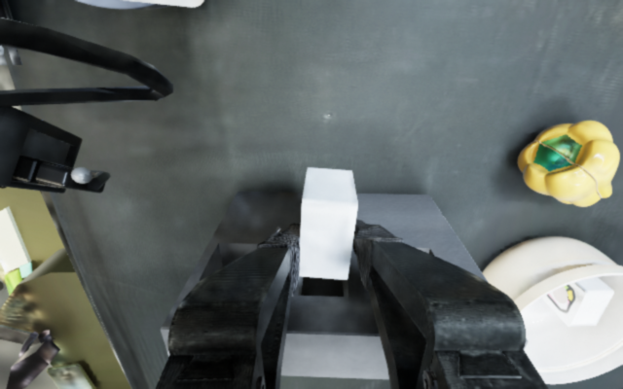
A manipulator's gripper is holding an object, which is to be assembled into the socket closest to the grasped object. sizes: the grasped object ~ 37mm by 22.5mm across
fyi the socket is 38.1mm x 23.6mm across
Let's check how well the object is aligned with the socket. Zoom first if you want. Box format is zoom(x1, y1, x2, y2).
zoom(210, 130, 400, 320)
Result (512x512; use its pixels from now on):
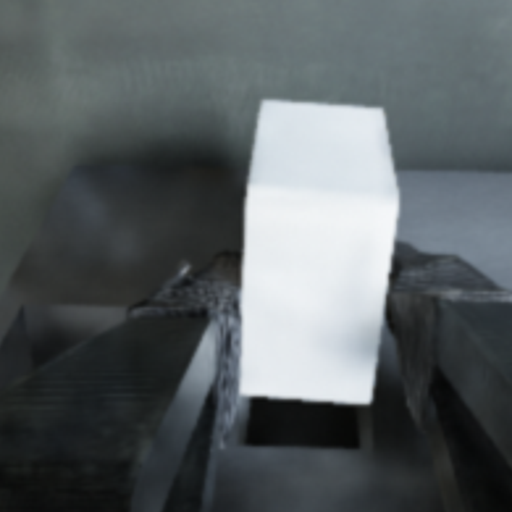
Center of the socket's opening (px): (304, 371)
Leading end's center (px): (305, 335)
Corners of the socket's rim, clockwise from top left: (248, 309), (361, 312), (375, 449), (234, 445)
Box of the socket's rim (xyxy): [234, 309, 375, 449]
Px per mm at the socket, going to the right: 5.3
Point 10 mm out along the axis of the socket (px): (305, 328)
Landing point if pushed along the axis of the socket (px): (304, 371)

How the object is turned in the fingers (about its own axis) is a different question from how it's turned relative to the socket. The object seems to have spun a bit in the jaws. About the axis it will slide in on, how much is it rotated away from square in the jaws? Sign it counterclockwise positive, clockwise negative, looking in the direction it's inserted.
-3°

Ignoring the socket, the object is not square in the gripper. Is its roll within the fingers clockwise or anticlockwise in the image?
Clockwise

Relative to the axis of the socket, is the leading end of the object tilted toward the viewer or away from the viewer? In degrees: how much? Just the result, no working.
0°

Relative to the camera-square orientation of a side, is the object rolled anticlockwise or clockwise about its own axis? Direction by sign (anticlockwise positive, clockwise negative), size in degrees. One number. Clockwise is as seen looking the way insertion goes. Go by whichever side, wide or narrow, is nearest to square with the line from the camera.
2

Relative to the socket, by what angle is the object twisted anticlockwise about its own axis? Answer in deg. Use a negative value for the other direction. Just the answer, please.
-1

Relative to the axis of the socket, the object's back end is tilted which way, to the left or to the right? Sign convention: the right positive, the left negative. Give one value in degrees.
3

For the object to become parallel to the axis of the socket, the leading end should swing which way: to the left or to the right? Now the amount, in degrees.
Right, 3°
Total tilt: 3°
